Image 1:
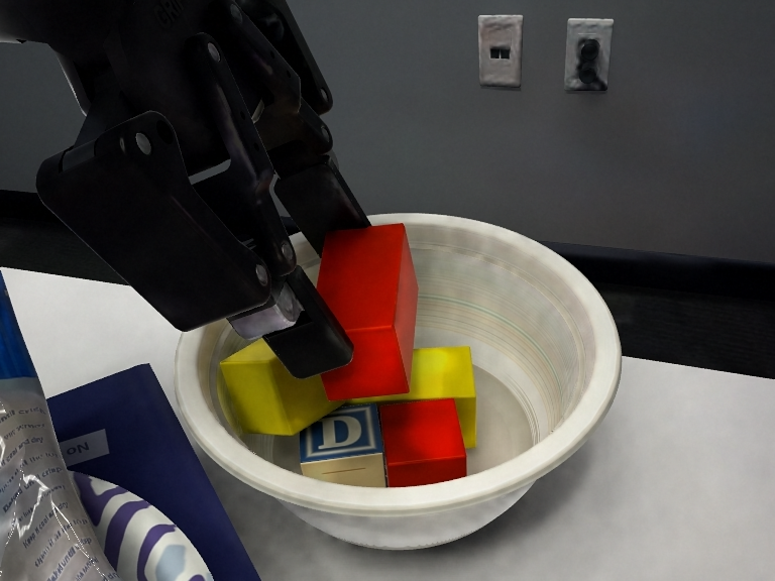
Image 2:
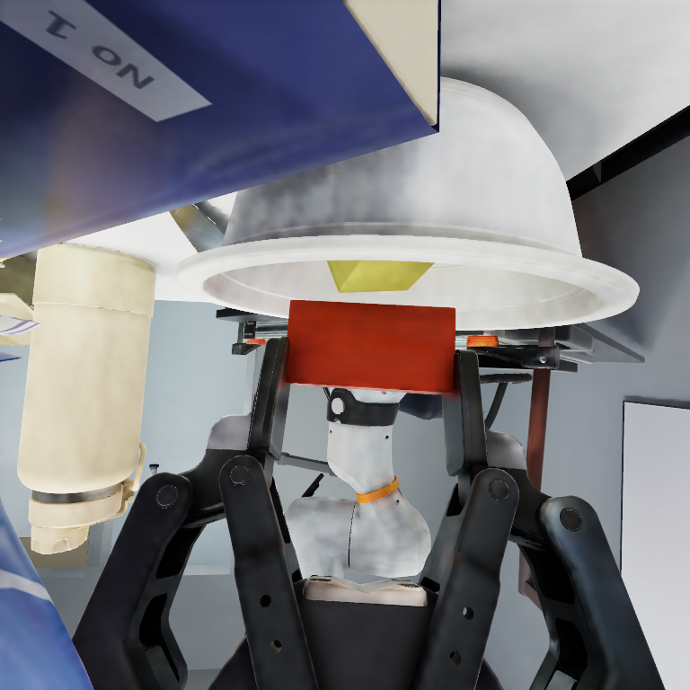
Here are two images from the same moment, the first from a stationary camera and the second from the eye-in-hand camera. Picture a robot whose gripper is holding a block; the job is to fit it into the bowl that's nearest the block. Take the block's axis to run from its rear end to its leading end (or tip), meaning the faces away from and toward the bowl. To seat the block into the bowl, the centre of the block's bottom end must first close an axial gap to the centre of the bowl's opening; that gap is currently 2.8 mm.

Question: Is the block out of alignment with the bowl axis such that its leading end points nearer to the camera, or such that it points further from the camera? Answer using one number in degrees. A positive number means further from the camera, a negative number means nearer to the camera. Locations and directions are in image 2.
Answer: 5
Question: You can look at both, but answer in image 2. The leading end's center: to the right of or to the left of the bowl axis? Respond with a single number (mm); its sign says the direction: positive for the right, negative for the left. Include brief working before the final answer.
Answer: Leading end at [371, 311], bowl at [389, 307]
Gap along the axis ≈ 2.8 mm
Pushed straight in, it lands at [371, 304]
Its miss has a component of 17.6 px to the left
Scale that way ≈ 2.57 px/mm
Offset = 17.6 / 2.57 = 6.8 mm
So: -6.8
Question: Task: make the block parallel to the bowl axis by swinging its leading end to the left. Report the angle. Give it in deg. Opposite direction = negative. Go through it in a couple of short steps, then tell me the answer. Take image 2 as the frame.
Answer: Leading end at [371, 311]
20 mm back along its center line: [368, 363]
If it were straight, that would be at [368, 363]
The difference has a component of 0.2 px to the right
At about 2.66 px/mm, that's 0.2 / 2.66 = 0.1 mm
Its rear end leans asin(0.1 / 20) = 0° that way
So: 0
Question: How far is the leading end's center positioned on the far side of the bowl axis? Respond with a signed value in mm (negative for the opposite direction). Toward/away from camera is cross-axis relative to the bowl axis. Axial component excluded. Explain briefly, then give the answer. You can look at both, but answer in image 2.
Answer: Image 2: leading end at [371, 311], bowl at [389, 307]
Image 1: leading end at [376, 341], bowl at [395, 333]
Let g be the gap along the axis, d the offset away from image 2's camera, and s the offset to the right in image 2
s ≈ -6.8 mm
In image 2 it looks 1.7 mm out along the axis: 0.99 g + 0.15 d = 1.7
In image 1 it looks -6.8 mm across the axis (right is positive): 1.0 d + 0.06 s = -6.8
Solving: g = 2.7 mm, d = -6.4 mm
So: -6.4
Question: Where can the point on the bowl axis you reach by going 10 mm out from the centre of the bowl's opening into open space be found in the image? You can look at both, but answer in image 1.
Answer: [393, 312]
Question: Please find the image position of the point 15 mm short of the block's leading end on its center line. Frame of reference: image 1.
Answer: [369, 308]
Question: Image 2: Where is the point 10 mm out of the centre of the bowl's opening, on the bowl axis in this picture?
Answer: [387, 332]
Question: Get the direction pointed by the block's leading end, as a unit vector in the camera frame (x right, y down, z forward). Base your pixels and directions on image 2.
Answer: [0.07, -0.99, 0.15]
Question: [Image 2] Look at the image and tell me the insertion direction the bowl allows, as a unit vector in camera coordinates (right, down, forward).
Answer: [0.06, -1.00, 0.05]
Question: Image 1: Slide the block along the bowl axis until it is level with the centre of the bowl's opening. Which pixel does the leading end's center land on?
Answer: [376, 347]
